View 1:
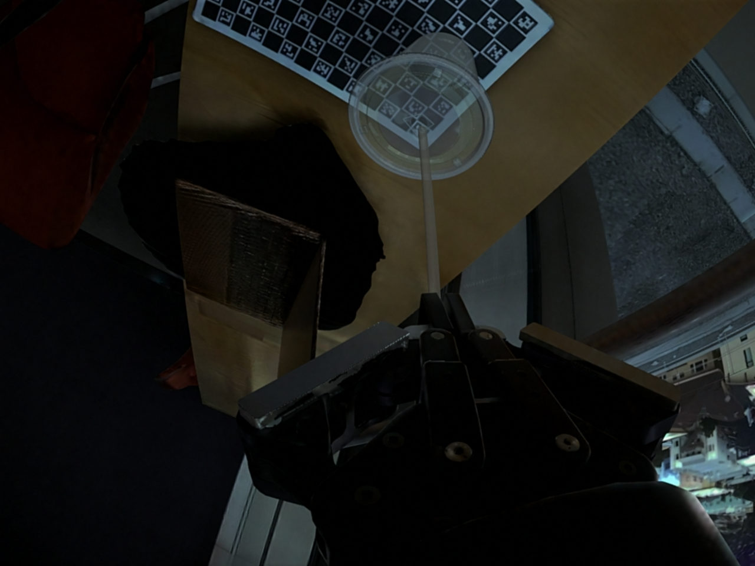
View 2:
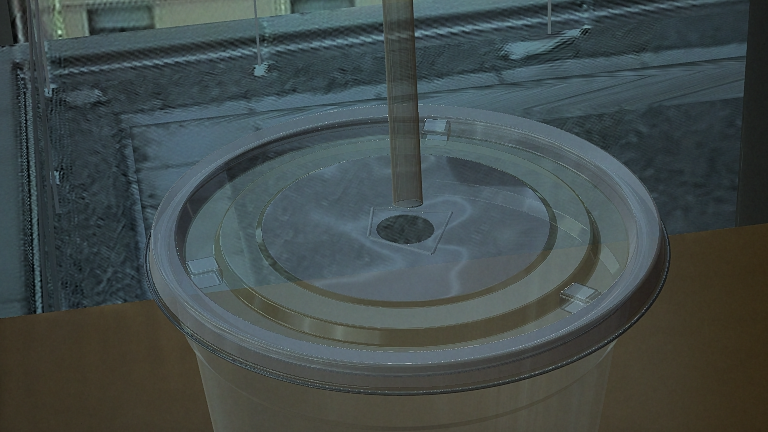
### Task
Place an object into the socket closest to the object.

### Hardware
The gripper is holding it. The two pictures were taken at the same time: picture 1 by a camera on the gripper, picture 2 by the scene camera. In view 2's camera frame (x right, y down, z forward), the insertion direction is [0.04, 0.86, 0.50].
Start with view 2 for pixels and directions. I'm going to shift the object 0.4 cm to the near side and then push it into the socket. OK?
No. Tilt the object's back end 14 deg to the near side, pivoting on its leading end. Then make that move, and push it straight in.
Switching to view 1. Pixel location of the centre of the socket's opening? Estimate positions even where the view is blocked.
(417, 124)
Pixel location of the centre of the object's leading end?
(422, 129)
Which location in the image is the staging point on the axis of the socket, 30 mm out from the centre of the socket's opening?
(409, 148)
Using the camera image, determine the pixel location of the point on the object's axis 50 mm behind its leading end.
(426, 181)
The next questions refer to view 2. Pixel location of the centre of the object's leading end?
(407, 204)
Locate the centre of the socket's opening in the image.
(413, 226)
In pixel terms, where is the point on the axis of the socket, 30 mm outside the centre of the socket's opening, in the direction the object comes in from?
(408, 87)
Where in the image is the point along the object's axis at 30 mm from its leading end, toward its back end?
(400, 52)
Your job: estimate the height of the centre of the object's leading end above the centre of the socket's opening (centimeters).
0.3 cm
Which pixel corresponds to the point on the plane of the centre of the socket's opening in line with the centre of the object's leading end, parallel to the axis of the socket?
(408, 216)
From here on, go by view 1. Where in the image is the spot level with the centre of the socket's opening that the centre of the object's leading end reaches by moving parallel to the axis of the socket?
(422, 127)
